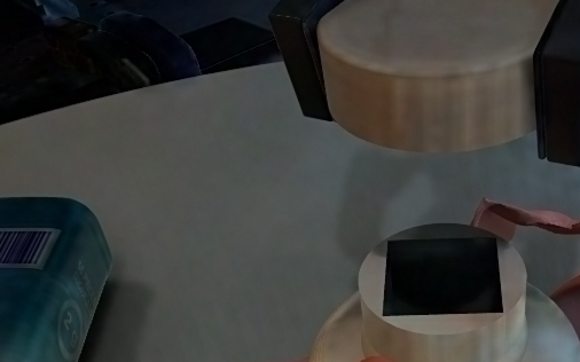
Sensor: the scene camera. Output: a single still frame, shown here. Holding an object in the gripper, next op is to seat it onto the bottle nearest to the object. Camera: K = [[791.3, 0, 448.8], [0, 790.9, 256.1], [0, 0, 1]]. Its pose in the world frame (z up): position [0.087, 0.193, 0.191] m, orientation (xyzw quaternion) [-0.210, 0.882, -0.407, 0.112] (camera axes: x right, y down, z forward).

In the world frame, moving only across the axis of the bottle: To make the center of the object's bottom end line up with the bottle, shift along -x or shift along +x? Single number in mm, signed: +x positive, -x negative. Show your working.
Move right ≈ -1.9 mm, along [-0.87, -0.49, 0.00]
Move farther from the camera ≈ -9.4 mm, along [0.49, -0.87, 0.00]
x: -1.9 × -0.87 + -9.4 × 0.49 = -3.0 mm
Answer: -3.0
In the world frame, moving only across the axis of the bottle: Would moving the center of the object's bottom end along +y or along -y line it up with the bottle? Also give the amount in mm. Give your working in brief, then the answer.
Move right ≈ -1.9 mm, along [-0.87, -0.49, 0.00]
Move farther from the camera ≈ -9.4 mm, along [0.49, -0.87, 0.00]
y: -1.9 × -0.49 + -9.4 × -0.87 = 9.1 mm
Answer: 9.1 mm +y
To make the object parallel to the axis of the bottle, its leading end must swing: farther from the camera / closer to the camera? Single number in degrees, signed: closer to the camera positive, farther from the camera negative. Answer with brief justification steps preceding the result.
If it were straight, the object would be seen about 62° from end-on
It's seen about 63° from end-on
Its rear end leans 63 - 62 = 1° farther from the camera, so its leading end points closer to the camera
Answer: -1
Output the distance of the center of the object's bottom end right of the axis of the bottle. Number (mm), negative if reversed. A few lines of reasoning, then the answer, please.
Leading end at [446, 89], bottle at [442, 274]
Gap along the axis ≈ 32.5 mm
Pushed straight on, it lands at [451, 241]
Its miss has a component of 9.9 px right
Scale that way ≈ 5.32 px/mm
Offset = 9.9 / 5.32 = 1.9 mm
Answer: 1.9
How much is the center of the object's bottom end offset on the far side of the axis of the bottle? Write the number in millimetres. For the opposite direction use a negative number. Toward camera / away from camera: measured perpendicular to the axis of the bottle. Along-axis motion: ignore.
9.4
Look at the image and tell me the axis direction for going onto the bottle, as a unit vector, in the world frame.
[0.00, 0.00, -1.00]
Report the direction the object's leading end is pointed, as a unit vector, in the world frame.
[-0.02, 0.00, -1.00]
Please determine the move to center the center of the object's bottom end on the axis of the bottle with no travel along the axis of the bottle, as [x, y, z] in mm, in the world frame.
[-2.9, 9.1, 0.0]
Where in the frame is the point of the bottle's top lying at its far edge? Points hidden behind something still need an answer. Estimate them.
[440, 222]
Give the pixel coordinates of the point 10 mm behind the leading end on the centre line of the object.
[443, 32]
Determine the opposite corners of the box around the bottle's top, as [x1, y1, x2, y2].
[358, 223, 526, 334]
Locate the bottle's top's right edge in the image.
[527, 271]
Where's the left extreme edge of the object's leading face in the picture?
[328, 96]
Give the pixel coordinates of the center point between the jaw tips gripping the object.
[420, 98]
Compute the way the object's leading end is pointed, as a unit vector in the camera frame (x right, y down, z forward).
[0.04, 0.77, 0.63]
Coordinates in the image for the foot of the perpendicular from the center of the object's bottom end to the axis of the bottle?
[435, 119]
